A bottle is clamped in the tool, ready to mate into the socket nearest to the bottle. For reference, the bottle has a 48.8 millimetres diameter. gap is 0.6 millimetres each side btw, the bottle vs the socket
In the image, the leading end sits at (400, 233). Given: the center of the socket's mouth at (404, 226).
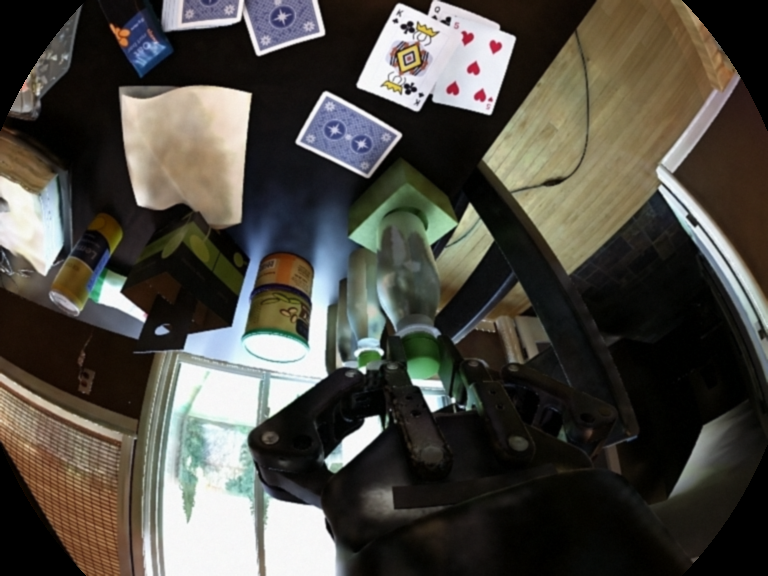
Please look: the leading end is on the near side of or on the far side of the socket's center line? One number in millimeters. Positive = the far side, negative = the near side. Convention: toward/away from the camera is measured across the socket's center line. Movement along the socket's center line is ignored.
2

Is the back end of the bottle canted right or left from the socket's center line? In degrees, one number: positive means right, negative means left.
0

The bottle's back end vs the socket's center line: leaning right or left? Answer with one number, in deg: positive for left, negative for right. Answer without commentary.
0

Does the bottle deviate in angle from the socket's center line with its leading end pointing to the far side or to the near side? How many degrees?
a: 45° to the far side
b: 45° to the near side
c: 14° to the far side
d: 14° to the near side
c

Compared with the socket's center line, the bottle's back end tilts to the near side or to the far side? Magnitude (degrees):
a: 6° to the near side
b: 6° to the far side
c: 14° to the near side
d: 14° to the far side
c

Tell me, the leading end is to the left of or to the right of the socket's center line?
Left
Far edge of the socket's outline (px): (407, 243)
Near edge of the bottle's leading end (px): (396, 211)
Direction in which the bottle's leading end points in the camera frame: [-0.02, -0.62, 0.78]
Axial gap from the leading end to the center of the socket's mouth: 7 mm
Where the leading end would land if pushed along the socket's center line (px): (400, 228)
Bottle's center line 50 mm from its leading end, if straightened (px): (406, 270)
